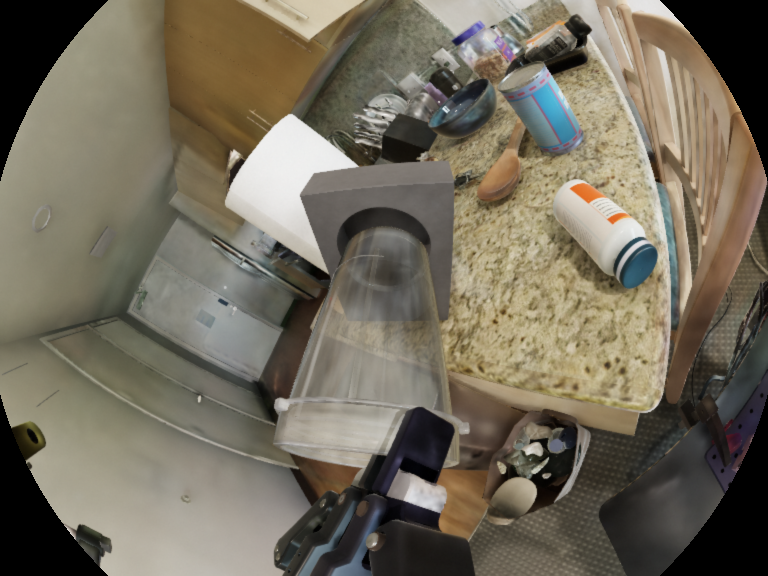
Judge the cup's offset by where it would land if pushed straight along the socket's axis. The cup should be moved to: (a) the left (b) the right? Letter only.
a
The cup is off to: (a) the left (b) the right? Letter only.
b
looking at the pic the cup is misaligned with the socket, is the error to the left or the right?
to the right
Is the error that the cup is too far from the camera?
Yes
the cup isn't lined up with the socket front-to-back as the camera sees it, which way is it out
back, away from the camera
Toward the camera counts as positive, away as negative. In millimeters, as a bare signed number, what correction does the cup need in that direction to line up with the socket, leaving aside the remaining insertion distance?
3.6
